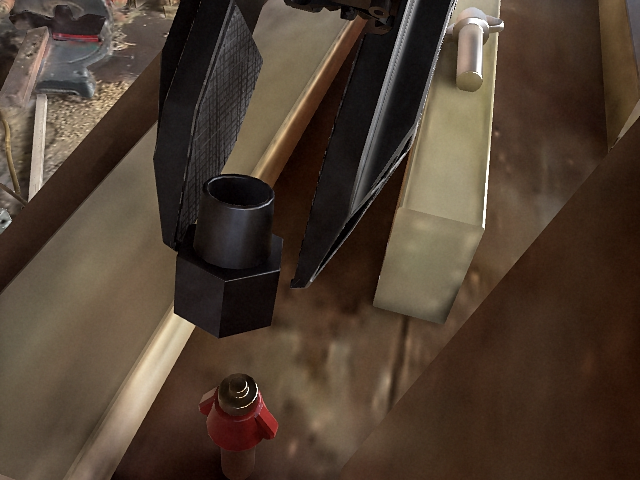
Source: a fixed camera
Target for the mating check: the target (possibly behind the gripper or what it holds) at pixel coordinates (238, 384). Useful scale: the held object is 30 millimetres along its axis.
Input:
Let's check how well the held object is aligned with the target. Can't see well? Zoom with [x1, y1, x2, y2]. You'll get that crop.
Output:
[70, 140, 380, 450]
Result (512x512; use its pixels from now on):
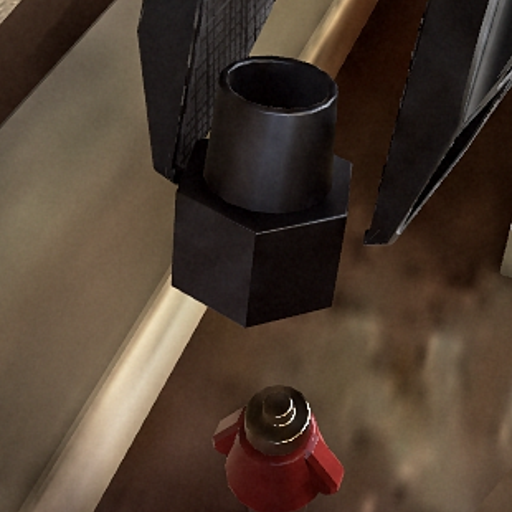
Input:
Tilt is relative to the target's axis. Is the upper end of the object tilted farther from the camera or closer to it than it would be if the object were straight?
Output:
farther
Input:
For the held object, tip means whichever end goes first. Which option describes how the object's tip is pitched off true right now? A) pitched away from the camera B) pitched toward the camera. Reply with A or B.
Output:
B
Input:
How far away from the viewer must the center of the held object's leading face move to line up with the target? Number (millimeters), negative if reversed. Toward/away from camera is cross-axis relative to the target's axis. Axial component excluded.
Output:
-2.9
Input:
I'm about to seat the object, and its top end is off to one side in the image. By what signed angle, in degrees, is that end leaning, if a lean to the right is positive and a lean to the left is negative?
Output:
6°
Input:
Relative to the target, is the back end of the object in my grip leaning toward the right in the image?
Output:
Yes
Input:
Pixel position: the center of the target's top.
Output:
[278, 403]
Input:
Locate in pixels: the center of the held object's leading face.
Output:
[258, 269]
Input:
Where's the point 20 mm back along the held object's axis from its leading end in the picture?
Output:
[271, 149]
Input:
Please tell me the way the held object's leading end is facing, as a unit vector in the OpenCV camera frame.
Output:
[-0.18, 0.83, 0.53]
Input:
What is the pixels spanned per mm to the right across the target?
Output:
6.2
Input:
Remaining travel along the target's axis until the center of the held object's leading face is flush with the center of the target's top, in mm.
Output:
31.8 mm
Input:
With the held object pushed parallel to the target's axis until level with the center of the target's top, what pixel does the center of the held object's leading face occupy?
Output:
[260, 388]
